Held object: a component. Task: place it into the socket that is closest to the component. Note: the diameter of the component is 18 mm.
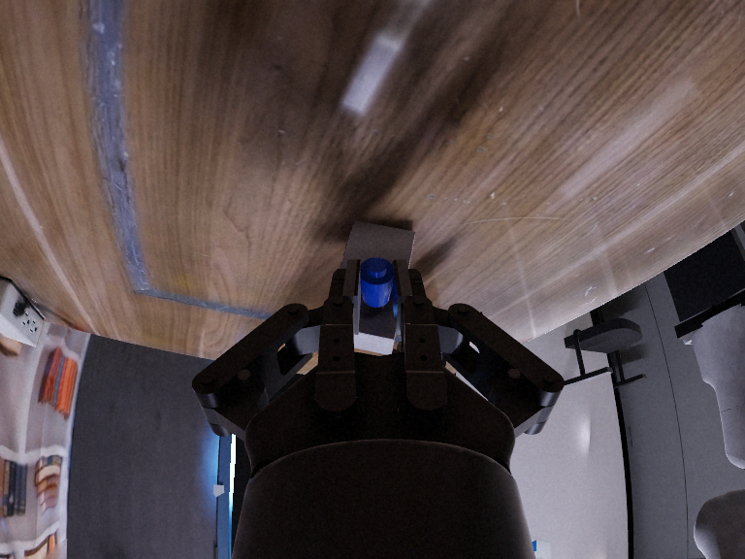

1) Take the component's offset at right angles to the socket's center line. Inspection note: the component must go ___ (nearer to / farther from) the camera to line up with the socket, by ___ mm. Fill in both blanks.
Nearer to, 2.0 mm
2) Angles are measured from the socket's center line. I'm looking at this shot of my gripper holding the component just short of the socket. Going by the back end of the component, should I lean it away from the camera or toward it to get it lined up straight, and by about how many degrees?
Toward the camera, 7°
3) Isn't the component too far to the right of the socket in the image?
Yes
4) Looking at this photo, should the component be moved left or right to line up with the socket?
It should be moved left.
